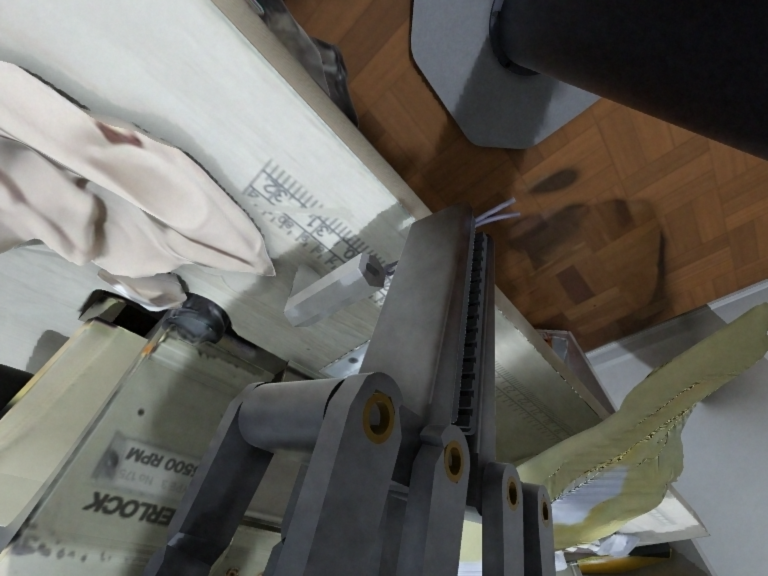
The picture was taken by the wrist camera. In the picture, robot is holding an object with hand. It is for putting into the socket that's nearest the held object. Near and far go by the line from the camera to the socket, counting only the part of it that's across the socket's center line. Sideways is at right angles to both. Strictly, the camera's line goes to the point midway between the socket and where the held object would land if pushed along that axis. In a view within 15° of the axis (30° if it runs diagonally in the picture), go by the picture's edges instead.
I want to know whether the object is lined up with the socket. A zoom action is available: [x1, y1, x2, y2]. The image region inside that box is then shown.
[340, 230, 440, 330]
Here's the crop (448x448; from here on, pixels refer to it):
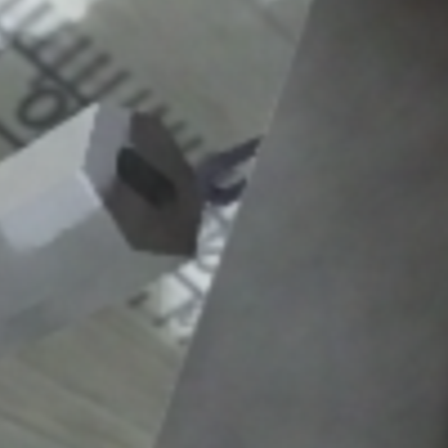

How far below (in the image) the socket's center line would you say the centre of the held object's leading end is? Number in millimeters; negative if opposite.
3

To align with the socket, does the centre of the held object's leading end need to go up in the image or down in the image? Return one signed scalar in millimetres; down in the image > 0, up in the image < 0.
-3
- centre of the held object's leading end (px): (200, 194)
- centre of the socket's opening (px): (147, 181)
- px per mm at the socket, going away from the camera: 6.9
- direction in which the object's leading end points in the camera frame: [-0.78, 0.40, 0.49]
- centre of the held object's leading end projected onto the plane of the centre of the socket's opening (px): (167, 212)
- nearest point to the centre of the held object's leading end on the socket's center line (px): (180, 162)
